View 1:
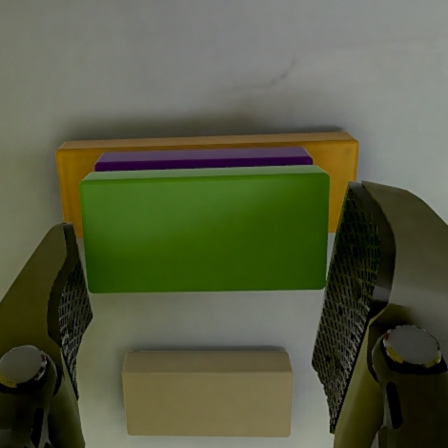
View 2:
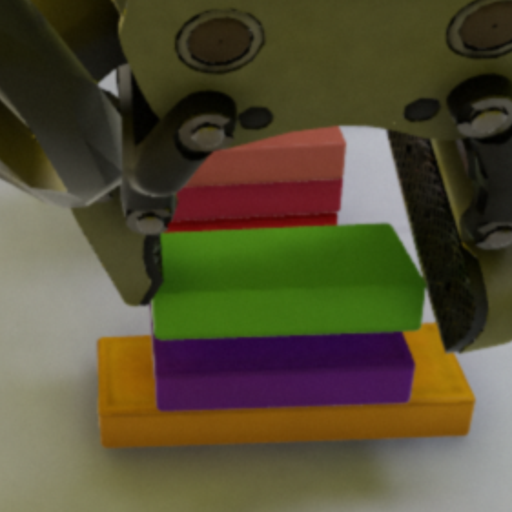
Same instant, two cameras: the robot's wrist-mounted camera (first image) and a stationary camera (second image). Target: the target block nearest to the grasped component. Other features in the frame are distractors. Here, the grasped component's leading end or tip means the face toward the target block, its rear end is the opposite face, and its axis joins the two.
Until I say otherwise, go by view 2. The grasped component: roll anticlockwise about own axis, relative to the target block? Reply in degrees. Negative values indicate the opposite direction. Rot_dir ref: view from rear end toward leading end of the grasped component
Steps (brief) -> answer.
Across its leading end, its midline runs from (150, 307) to (404, 297)
Matched to the target block, that would run from (150, 307) to (404, 298)
So it's rolled about 0°
So: 0

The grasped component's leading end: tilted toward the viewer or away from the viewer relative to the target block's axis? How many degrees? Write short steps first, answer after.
If it were straight, the grasped component would be seen about 52° from end-on
It's seen about 58° from end-on
Its rear end leans 58 - 52 = 6° away from the viewer, so its leading end points toward the viewer
So: 6 degrees toward

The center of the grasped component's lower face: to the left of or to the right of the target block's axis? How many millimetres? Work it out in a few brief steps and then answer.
Leading end at (276, 302), target block at (274, 328)
Gap along the axis ≈ 8.2 mm
Pushed straight on, it lands at (274, 328)
Its miss has a component of 0.2 px to the right
Scale that way ≈ 4.23 px/mm
Offset = 0.2 / 4.23 = 0.0 mm
So: 0.0 mm

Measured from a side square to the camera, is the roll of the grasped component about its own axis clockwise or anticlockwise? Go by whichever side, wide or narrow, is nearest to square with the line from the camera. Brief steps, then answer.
Across its leading end, its midline runs from (150, 307) to (404, 297)
Square to the camera, that would run from (151, 295) to (408, 310)
So it's rolled about 10° anticlockwise
So: anticlockwise
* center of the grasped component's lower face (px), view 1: (203, 222)
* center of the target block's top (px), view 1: (203, 211)
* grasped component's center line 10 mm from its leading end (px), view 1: (203, 233)
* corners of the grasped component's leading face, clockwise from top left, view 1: (87, 171), (319, 163), (315, 272), (96, 276)
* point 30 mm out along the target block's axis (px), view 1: (203, 257)
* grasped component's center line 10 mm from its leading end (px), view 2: (277, 266)
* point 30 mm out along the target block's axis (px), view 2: (279, 226)
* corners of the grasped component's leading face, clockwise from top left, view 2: (147, 276), (387, 266), (422, 332), (154, 342)
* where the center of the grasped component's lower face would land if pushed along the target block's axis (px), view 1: (203, 211)

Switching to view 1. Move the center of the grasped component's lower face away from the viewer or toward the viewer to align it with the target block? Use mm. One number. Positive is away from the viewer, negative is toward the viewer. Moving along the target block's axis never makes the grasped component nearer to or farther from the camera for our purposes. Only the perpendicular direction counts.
-0.2

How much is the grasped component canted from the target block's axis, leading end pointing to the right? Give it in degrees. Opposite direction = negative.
-1
